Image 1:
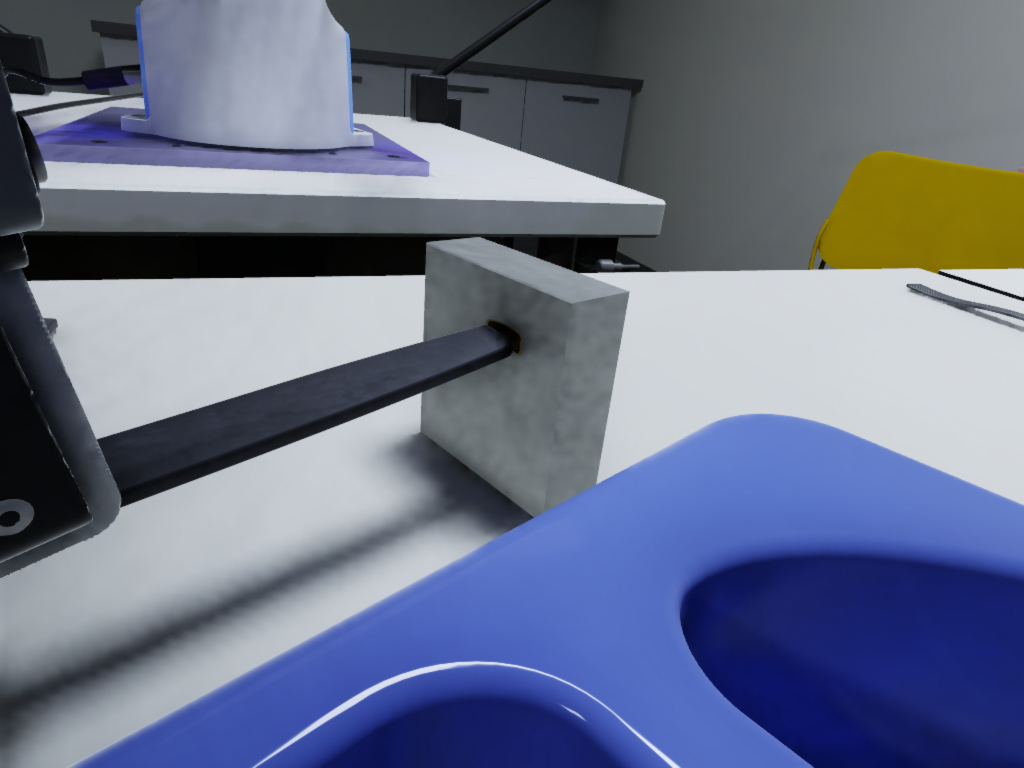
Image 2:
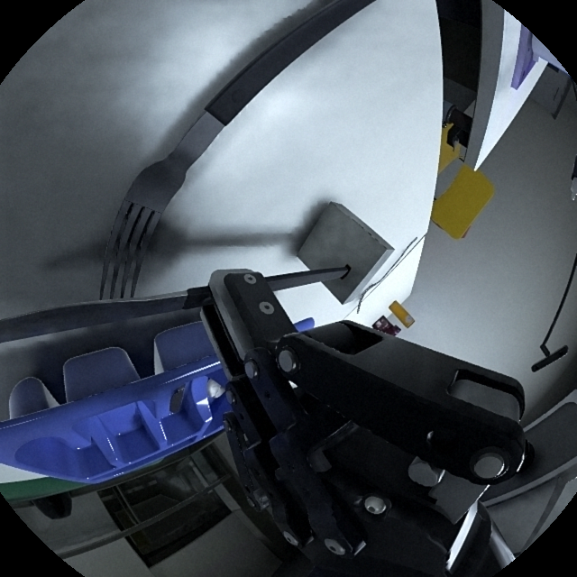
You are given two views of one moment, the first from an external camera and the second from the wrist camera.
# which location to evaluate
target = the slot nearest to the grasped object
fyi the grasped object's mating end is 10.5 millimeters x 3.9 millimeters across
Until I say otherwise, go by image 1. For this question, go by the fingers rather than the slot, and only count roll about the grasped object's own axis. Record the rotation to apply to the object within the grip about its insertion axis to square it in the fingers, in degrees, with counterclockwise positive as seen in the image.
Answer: +13°

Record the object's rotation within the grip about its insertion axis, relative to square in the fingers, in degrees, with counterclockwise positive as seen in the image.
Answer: -13°

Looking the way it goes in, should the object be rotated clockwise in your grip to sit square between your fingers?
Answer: No

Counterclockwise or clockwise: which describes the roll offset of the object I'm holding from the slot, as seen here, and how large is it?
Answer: Clockwise, 13°.

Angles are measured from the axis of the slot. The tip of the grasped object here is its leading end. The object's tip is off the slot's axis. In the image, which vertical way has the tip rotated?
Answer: Up

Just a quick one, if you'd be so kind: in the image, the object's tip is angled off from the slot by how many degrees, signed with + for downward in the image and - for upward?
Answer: -4°

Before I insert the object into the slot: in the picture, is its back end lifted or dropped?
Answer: Dropped
